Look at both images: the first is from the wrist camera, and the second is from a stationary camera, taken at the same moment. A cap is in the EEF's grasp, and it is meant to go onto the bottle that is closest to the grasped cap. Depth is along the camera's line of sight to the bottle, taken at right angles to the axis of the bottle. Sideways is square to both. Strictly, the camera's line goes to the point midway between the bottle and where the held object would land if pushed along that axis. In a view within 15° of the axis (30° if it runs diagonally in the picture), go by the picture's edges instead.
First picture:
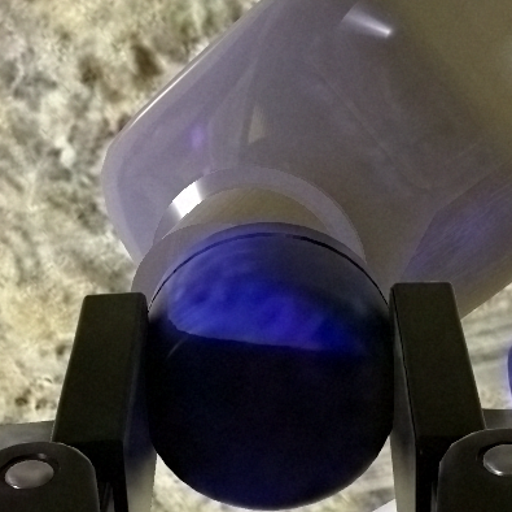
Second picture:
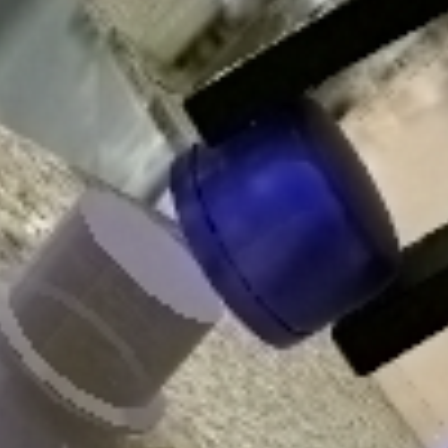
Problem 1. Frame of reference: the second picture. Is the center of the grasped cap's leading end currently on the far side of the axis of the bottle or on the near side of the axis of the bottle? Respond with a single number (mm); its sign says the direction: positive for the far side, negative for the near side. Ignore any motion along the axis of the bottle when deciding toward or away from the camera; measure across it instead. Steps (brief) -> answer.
The second picture: leading end at (235,250), bottle at (153,254)
The first picture: leading end at (268,334), bottle at (221,317)
Let g be the gap along the axis, d the offset away from the second picture's camera, and s the offset downward in the second picture
s ≈ 8.2 mm
In the second picture it looks 7.8 mm out along the axis: 0.95 g + 0.3 d - 0.01 s = 7.8
In the first picture it looks -1.8 mm out along the axis: 0.46 g - 0.74 d - 0.49 s = -1.8
Solving: g = 7.7 mm, d = 1.8 mm
Answer: 1.8
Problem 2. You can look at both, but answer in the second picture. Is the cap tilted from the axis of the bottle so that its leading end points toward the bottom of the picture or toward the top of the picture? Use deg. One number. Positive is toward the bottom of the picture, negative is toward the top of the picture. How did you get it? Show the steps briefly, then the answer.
Leading end at (235,250)
10 mm back along its center line: (296,212)
If it were straight, that would be at (285,197)
The difference has a component of 18.1 px toward the bottom of the picture
At about 7.32 px/mm, that's 18.1 / 7.32 = 2.5 mm
Its tail end leans asin(2.5 / 10) = 14° that way, so its leading end points toward the top of the picture
Answer: -14
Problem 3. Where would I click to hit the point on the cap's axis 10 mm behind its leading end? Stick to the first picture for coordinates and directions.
(267,374)
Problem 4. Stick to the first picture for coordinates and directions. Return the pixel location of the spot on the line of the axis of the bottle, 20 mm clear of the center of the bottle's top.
(175,377)
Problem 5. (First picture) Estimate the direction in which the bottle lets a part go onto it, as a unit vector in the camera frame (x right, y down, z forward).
[0.33, -0.41, 0.85]
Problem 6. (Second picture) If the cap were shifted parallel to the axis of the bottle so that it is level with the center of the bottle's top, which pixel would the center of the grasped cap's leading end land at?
(198,291)
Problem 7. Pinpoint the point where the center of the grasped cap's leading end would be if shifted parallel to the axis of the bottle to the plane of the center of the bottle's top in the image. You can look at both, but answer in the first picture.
(283,312)
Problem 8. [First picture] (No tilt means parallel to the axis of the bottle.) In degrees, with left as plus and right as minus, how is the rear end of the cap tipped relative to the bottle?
-14°
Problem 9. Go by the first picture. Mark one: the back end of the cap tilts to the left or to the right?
right
